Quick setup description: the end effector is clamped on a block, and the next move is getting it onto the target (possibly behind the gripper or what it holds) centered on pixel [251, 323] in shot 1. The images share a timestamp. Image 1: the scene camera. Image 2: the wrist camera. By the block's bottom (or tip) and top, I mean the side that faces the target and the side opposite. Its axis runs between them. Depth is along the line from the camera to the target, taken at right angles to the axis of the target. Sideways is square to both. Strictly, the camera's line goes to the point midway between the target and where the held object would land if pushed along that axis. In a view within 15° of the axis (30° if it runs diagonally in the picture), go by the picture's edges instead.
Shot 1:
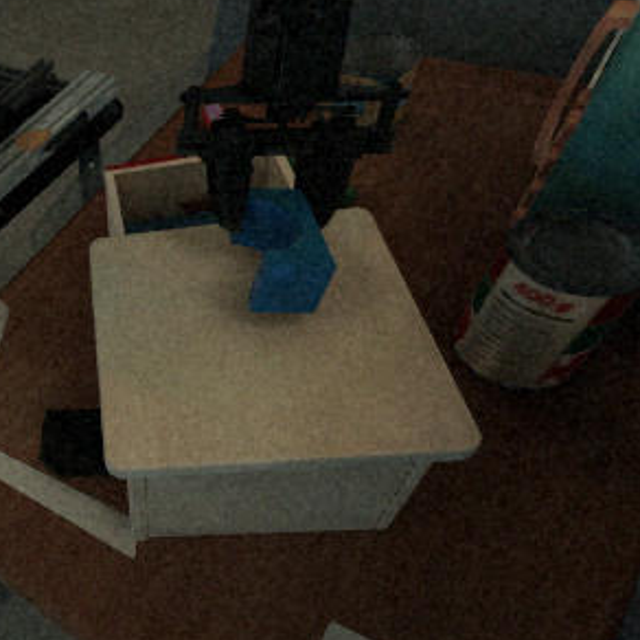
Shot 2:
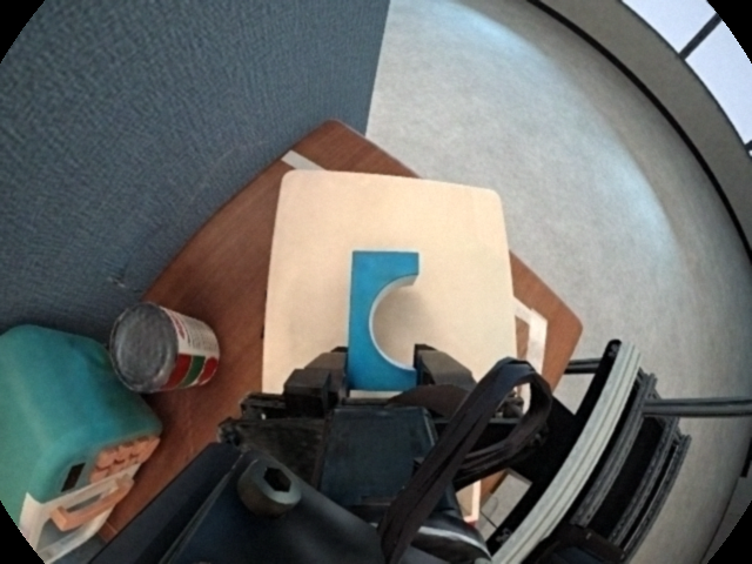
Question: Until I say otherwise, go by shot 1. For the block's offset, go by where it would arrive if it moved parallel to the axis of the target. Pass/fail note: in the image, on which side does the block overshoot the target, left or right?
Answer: Right
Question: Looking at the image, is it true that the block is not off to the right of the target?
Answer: No
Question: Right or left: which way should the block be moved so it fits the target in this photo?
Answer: left
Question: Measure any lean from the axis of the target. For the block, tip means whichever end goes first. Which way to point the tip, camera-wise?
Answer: Away from the camera.
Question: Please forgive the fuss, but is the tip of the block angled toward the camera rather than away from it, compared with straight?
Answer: Yes
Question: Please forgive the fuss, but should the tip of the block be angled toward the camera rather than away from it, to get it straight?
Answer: No
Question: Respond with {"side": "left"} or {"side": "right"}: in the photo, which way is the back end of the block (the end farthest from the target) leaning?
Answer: {"side": "right"}
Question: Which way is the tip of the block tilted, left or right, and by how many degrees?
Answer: Left, 8 degrees
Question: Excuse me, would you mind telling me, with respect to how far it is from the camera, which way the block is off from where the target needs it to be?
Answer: Too far from the camera
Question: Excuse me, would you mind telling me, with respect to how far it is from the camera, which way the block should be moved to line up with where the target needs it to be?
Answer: Nearer the camera
